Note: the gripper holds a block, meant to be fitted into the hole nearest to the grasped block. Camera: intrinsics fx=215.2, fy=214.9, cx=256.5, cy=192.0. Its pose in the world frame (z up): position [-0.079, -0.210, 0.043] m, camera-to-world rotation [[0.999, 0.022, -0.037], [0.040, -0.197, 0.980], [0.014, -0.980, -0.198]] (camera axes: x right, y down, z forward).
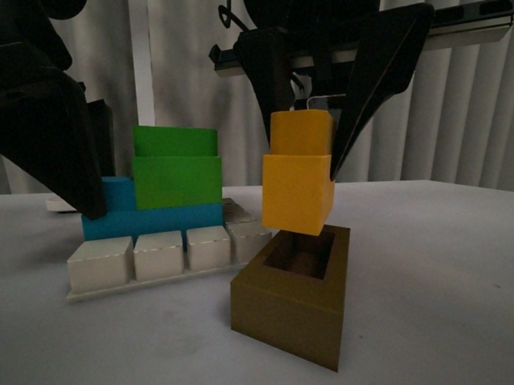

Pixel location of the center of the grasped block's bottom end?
(302, 214)
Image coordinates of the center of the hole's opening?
(304, 246)
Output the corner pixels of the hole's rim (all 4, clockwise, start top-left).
(293, 226), (335, 233), (323, 280), (261, 264)
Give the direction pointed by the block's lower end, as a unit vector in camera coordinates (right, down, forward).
[-0.01, 0.98, 0.20]
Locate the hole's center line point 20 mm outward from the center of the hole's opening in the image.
(306, 215)
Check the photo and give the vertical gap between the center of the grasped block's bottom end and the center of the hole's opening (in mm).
19.3 mm
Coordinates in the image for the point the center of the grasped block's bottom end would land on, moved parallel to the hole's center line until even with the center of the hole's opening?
(301, 243)
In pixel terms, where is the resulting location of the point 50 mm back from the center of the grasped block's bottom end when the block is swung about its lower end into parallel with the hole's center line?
(307, 132)
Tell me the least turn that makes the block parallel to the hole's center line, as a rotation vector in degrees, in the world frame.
[0, 0, 0]
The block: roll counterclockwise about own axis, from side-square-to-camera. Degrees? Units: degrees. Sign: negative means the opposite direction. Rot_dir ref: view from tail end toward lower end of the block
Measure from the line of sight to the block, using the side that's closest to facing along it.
-12.4
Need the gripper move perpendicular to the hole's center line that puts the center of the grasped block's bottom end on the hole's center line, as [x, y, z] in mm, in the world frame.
[1.4, -4.0, 0.0]
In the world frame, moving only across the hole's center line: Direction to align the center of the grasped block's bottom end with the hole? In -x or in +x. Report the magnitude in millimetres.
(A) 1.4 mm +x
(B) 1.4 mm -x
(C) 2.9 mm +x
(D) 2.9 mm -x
A
